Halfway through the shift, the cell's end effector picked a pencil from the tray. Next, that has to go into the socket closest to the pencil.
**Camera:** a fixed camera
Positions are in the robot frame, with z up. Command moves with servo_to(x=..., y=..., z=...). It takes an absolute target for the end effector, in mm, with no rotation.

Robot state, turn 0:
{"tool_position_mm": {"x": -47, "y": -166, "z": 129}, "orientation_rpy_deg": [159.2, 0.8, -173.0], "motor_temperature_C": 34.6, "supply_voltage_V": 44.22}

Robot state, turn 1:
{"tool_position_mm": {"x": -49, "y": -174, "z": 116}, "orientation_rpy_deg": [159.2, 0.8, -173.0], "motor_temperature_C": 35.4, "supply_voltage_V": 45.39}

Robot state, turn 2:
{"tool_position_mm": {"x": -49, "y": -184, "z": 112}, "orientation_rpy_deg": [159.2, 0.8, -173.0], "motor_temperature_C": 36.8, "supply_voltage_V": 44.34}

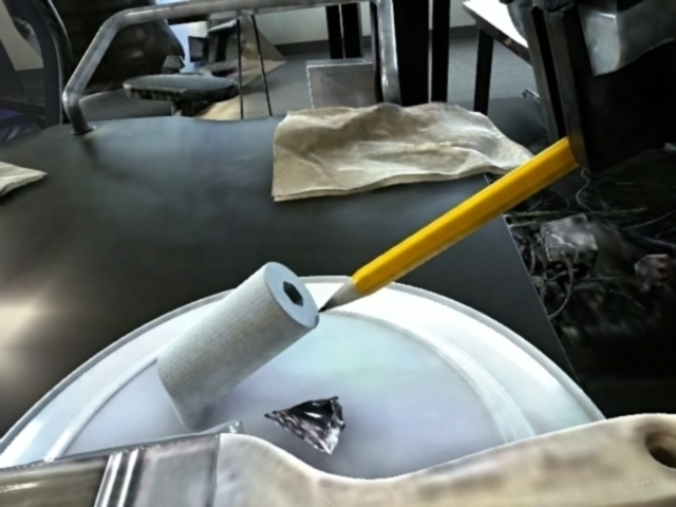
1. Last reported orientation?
[159.2, 0.8, -173.0]
